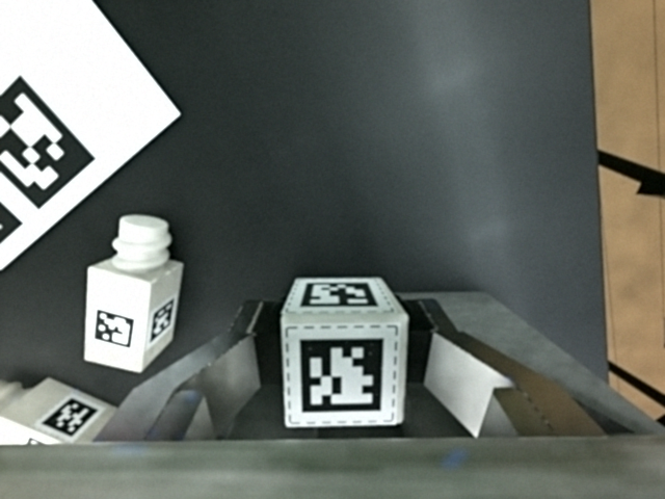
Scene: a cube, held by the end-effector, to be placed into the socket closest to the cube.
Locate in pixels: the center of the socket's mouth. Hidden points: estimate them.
(364, 413)

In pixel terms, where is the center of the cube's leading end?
(341, 385)

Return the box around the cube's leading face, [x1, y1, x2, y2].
[284, 355, 404, 430]

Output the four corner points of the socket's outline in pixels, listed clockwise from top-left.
(316, 376), (400, 375), (432, 467), (310, 470)

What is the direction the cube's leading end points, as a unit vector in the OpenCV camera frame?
[0.00, 0.98, 0.18]

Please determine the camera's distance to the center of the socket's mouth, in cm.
9.7 cm

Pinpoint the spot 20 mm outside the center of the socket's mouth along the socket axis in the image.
(365, 360)

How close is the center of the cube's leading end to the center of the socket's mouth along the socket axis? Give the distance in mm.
10.8 mm

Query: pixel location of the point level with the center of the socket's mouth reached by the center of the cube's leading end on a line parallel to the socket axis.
(341, 413)

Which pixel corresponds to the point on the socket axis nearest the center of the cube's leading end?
(364, 386)

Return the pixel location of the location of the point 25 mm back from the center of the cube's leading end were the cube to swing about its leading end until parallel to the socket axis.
(340, 312)

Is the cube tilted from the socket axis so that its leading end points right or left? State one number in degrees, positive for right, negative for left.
-0.2

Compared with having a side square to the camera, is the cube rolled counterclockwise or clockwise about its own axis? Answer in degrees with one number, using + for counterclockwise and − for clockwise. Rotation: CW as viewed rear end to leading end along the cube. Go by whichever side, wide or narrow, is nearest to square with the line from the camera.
+3.4

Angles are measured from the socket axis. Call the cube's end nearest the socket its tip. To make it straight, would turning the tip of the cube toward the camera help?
No

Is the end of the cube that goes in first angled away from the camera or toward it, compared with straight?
toward
